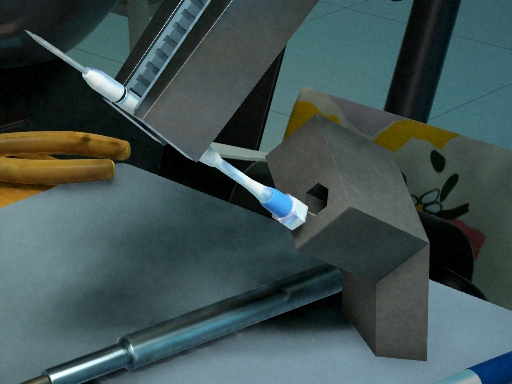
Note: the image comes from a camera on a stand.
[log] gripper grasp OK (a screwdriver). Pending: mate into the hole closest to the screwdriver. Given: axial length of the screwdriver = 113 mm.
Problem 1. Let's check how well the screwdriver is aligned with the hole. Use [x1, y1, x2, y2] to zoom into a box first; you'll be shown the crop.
[180, 100, 370, 290]
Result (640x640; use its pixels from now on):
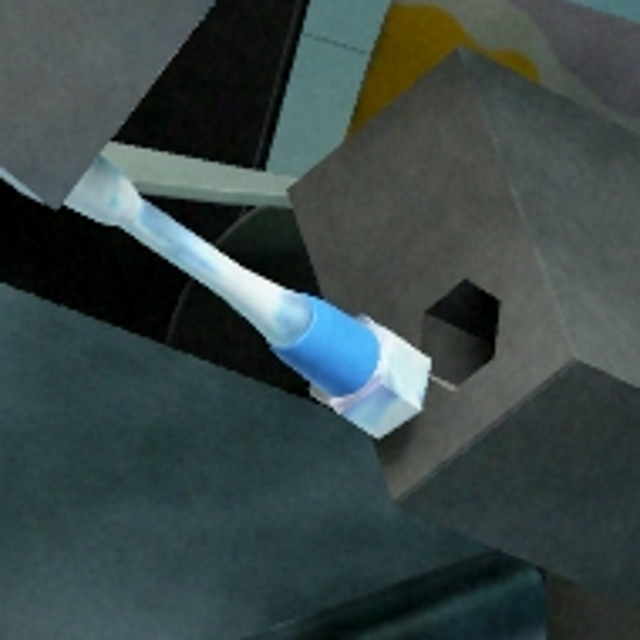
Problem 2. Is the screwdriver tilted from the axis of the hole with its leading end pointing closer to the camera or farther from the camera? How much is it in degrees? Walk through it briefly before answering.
If it were straight, the screwdriver would be seen about 46° from end-on
It's seen about 46° from end-on
Its rear end leans 46 - 46 = 0°
Answer: 0°
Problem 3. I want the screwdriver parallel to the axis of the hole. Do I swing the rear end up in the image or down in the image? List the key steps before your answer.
Leading end at x=390, y=390
30 mm back along its center line: x=176, y=244
If it were straight, that would be at x=153, y=285
The difference has a component of 47.1 px up in the image
At about 11.98 px/mm, that's 47.1 / 11.98 = 3.9 mm
Its rear end leans asin(3.9 / 30) = 7° that way, so its leading end points down in the image
Answer: down
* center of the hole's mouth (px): x=458, y=334
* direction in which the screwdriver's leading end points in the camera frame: [0.61, 0.42, 0.67]
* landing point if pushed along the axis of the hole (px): x=423, y=405
